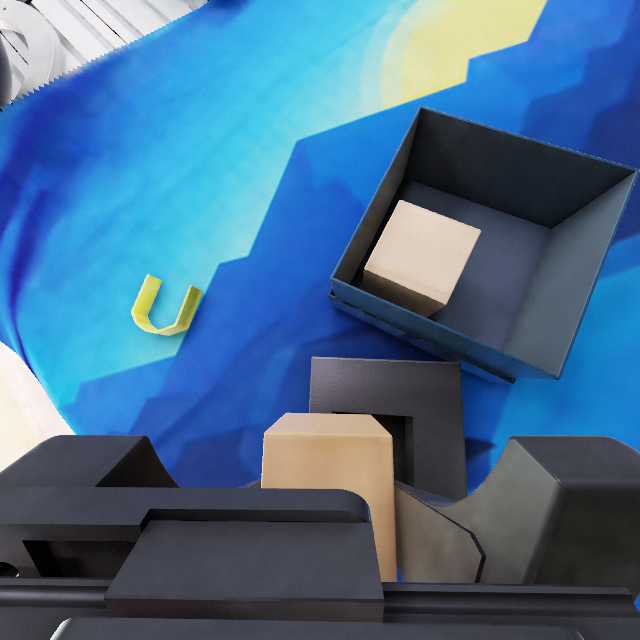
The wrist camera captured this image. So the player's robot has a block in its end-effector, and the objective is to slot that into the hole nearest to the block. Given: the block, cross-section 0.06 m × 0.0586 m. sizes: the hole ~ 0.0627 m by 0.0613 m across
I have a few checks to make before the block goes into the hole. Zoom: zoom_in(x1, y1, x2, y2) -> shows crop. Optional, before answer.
zoom_in(180, 310, 470, 600)
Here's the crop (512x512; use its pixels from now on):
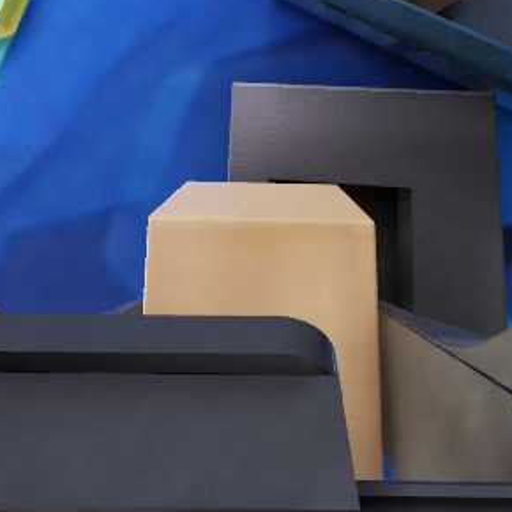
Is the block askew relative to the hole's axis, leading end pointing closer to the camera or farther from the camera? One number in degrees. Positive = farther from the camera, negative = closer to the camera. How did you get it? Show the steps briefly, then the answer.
If it were straight, the block would be seen about 19° from end-on
It's seen about 17° from end-on
Its back end leans 19 - 17 = 2° closer to the camera, so its leading end points farther from the camera
Answer: 2
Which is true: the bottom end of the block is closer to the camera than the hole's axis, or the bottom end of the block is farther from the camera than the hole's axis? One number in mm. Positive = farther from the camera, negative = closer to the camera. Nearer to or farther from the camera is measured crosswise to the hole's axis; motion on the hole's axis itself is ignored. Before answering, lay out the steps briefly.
Leading end at (260, 267), hole at (337, 261)
Gap along the axis ≈ 26.4 mm
Pushed straight in, it lands at (266, 245)
Its miss has a component of 10.8 px closer to the camera
Scale that way ≈ 2.54 px/mm
Offset = 10.8 / 2.54 = 4.3 mm
Answer: -4.3
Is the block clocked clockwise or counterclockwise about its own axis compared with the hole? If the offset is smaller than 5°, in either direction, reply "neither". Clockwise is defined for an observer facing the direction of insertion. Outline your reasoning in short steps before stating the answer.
Across its leading end, its midline runs from (182, 265) to (339, 269)
Matched to the hole, that would run from (182, 262) to (339, 272)
So it's rolled about 2° counterclockwise
Answer: neither
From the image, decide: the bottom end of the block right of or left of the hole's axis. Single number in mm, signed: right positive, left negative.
-30.0
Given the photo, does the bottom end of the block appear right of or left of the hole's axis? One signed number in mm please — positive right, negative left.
-30.0
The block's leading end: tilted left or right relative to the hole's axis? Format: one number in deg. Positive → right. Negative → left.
-5
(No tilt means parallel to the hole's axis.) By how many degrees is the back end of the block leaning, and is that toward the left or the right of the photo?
5°, toward the right.
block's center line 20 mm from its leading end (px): (260, 287)
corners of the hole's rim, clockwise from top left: (266, 178), (411, 188), (414, 353), (261, 336)
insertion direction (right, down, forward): [0.12, 0.18, 0.98]
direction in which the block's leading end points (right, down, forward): [0.03, 0.20, 0.98]
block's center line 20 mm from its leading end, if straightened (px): (255, 288)
